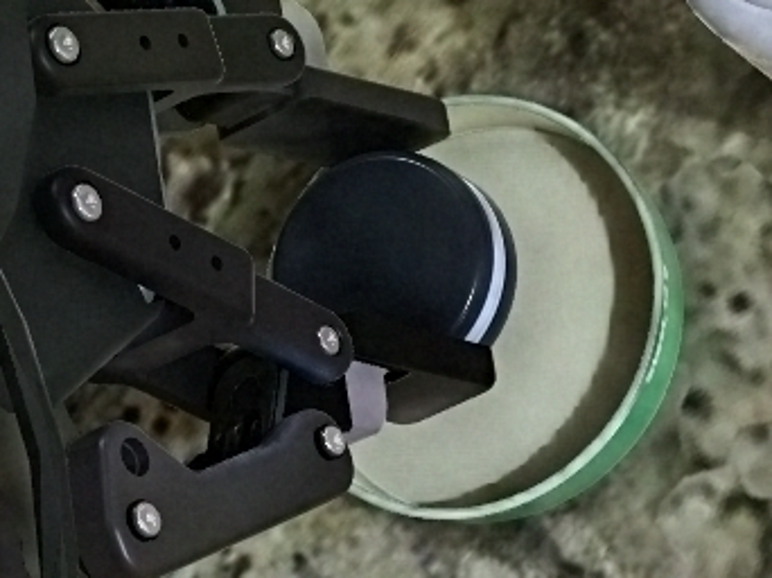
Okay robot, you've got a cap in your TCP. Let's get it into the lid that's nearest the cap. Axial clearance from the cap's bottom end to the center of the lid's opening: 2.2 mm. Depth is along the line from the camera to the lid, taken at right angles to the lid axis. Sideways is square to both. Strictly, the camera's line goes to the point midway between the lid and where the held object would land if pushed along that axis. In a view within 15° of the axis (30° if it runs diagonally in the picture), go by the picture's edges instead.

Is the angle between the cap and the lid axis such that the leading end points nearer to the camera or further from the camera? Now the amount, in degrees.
Nearer, 1 degree

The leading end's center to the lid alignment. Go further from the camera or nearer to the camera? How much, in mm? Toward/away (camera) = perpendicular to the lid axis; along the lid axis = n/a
Nearer, 9 mm

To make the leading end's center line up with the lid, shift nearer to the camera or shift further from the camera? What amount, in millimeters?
Nearer, 9 mm

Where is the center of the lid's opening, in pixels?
[455, 303]

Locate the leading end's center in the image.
[409, 281]

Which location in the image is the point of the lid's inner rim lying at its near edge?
[626, 394]

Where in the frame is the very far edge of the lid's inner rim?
[293, 218]

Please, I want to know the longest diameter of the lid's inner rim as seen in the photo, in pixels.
415 px

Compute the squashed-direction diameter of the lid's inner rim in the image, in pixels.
373 px

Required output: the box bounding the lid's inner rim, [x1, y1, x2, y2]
[270, 103, 651, 509]

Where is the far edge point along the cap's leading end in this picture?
[318, 233]

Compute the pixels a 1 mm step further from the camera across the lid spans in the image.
5.3

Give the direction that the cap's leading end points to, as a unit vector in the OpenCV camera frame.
[0.51, 0.23, 0.83]

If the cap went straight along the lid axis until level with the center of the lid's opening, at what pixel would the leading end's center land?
[414, 284]

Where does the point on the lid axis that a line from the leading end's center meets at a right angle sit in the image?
[450, 301]

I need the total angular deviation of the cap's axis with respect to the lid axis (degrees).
1 degree
